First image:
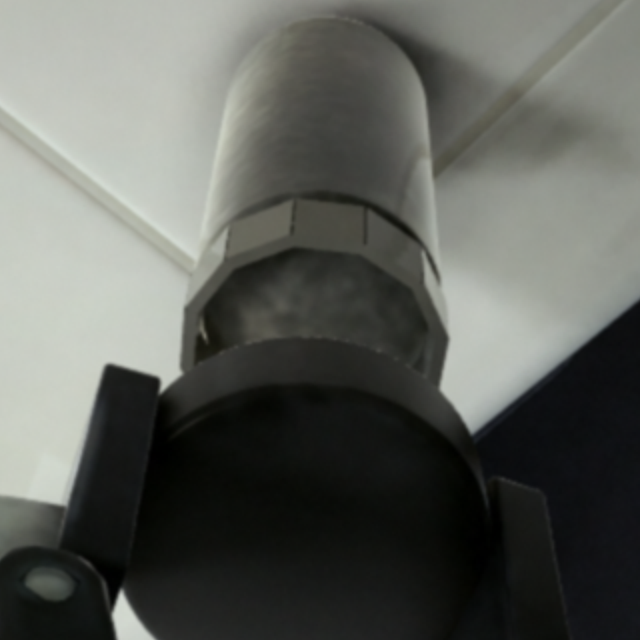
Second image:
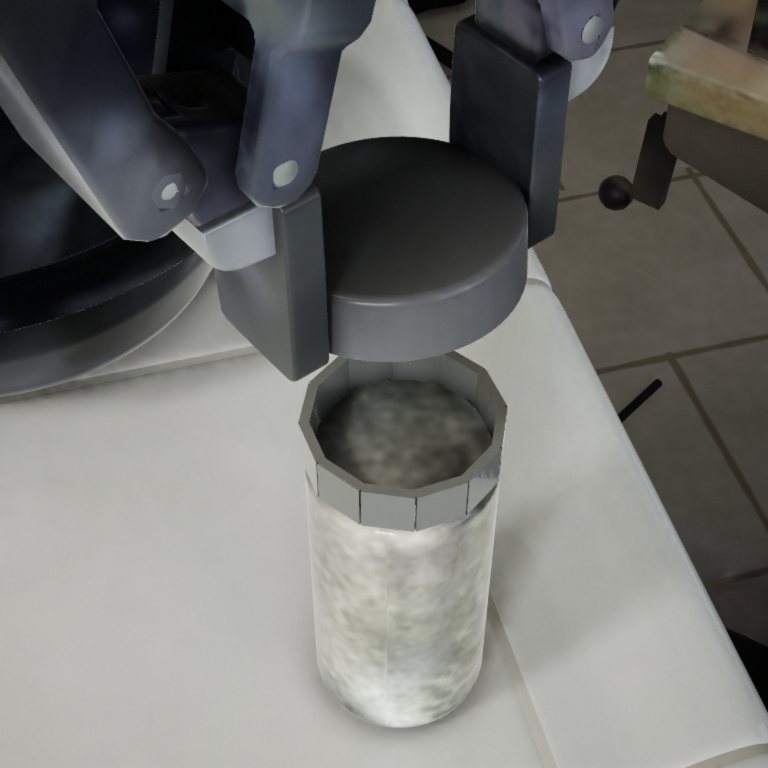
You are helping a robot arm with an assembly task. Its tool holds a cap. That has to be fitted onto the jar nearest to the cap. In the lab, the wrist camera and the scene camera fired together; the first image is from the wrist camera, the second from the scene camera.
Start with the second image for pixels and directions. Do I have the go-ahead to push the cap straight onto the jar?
No. Swing the cap's rear end 3 degrees right and 4 degrees towards the camera, pivoting on its leading end. Move the cap 1.9 mm right. Then guide it straight on.
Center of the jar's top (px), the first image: (312, 355)
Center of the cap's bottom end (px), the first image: (301, 495)
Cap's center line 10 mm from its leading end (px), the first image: (300, 541)
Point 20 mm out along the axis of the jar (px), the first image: (308, 434)
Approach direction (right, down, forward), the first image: [0.06, -0.60, 0.80]
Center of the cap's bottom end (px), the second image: (394, 272)
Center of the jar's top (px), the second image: (403, 413)
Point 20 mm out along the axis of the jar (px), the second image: (404, 340)
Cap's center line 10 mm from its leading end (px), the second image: (390, 226)
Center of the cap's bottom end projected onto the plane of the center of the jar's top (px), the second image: (393, 411)
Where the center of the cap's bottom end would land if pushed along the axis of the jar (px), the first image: (309, 343)
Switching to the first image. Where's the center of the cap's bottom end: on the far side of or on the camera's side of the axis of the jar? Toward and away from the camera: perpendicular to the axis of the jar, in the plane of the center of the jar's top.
Camera's side
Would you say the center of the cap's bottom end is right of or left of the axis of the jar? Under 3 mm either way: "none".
none
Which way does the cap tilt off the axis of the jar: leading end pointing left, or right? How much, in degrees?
1 degree left
